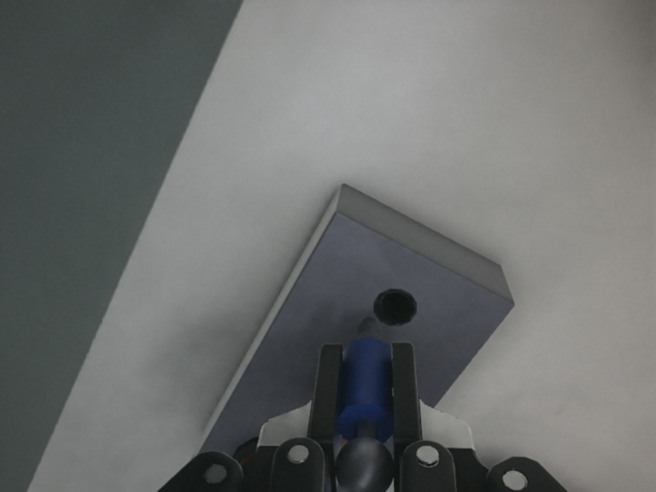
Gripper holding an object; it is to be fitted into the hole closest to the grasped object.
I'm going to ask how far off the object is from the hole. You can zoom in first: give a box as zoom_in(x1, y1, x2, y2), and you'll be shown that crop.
zoom_in(300, 250, 450, 400)
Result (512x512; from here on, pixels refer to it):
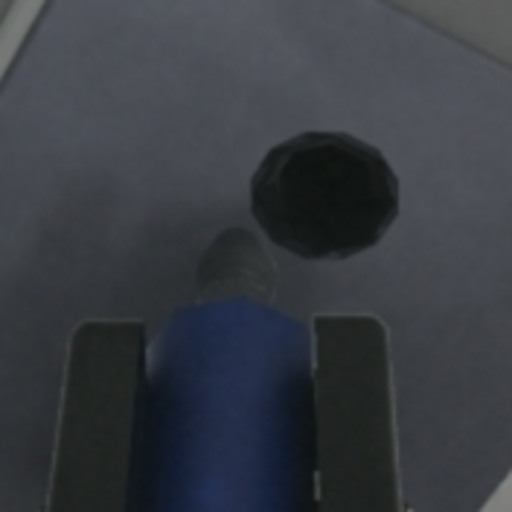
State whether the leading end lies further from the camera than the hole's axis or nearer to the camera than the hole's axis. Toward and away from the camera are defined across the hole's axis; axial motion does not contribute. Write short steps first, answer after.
Leading end at (236, 246), hole at (324, 196)
Gap along the axis ≈ 7.6 mm
Pushed straight in, it lands at (239, 206)
Its miss has a component of 13.6 px further from the camera
Scale that way ≈ 8.43 px/mm
Offset = 13.6 / 8.43 = 1.6 mm
=> Further
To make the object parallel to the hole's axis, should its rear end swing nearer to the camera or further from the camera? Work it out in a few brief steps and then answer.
If it were straight, the object would be seen about 32° from end-on
It's seen about 38° from end-on
Its rear end leans 38 - 32 = 6° further from the camera, so its leading end points nearer to the camera
=> Nearer
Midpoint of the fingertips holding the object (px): (230, 401)
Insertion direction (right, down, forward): [0.10, -0.42, 0.90]
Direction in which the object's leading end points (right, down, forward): [0.08, -0.50, 0.86]
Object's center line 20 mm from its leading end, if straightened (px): (228, 364)
